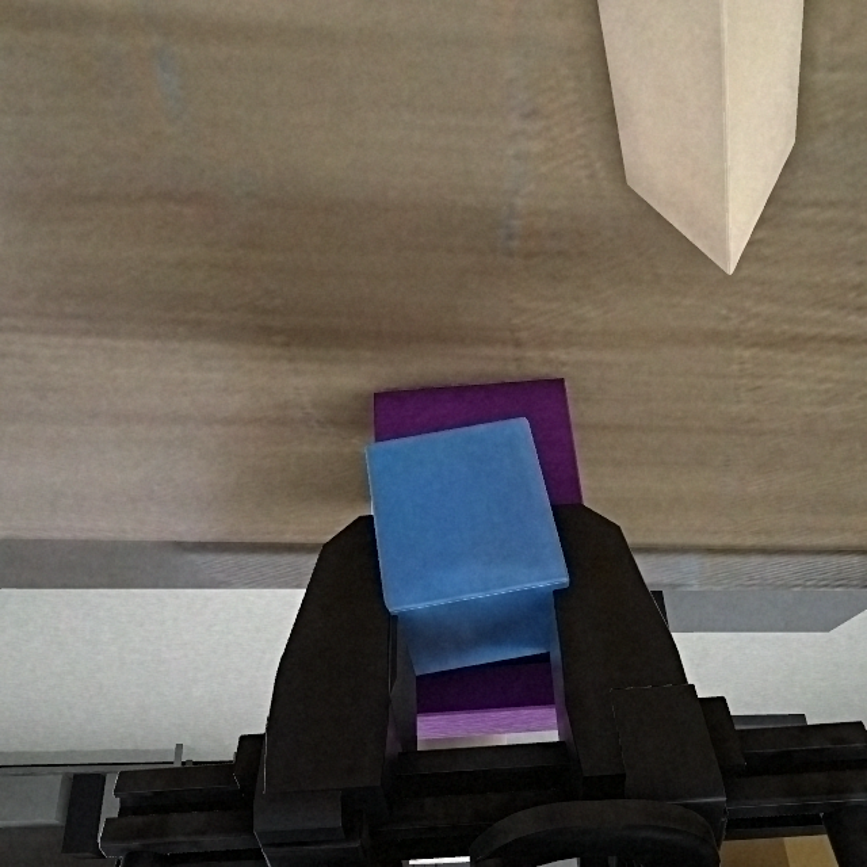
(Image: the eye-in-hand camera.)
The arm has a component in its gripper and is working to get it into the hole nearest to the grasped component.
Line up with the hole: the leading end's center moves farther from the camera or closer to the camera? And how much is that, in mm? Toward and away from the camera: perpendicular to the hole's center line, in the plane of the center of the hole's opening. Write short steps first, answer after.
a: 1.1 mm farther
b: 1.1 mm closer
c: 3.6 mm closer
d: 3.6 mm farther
Leading end at (470, 584), hole at (485, 587)
Gap along the axis ≈ 11.6 mm
Pushed straight in, it lands at (472, 605)
Its miss has a component of 18.2 px closer to the camera
Scale that way ≈ 4.99 px/mm
Offset = 18.2 / 4.99 = 3.6 mm
Answer: d
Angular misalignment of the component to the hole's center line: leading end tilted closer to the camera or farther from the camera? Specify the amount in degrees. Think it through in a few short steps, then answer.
Leading end at (470, 584)
20 mm back along its center line: (464, 532)
If it were straight, that would be at (467, 540)
The difference has a component of 8.2 px farther from the camera
At about 5.76 px/mm, that's 8.2 / 5.76 = 1.4 mm
Its tail end leans asin(1.4 / 20) = 4° that way, so its leading end points closer to the camera
Answer: 4° closer
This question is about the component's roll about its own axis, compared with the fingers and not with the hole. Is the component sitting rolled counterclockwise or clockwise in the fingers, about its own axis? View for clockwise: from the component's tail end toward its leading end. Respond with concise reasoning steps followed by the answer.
Across its leading end, its midline runs from (396, 597) to (544, 571)
Square in the fingers, that would run from (396, 590) to (546, 578)
So it's rolled about 6° counterclockwise
Answer: counterclockwise
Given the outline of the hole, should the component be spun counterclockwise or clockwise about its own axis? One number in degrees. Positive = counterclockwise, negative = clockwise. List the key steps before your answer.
Across its leading end, its midline runs from (396, 597) to (544, 571)
Matched to the hole, that would run from (396, 590) to (546, 578)
So it's rolled about 6° counterclockwise
Answer: -6
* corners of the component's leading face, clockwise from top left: (386, 525), (527, 500), (564, 650), (407, 678)
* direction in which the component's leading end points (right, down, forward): [0.09, 0.56, 0.82]
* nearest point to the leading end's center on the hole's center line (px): (484, 564)
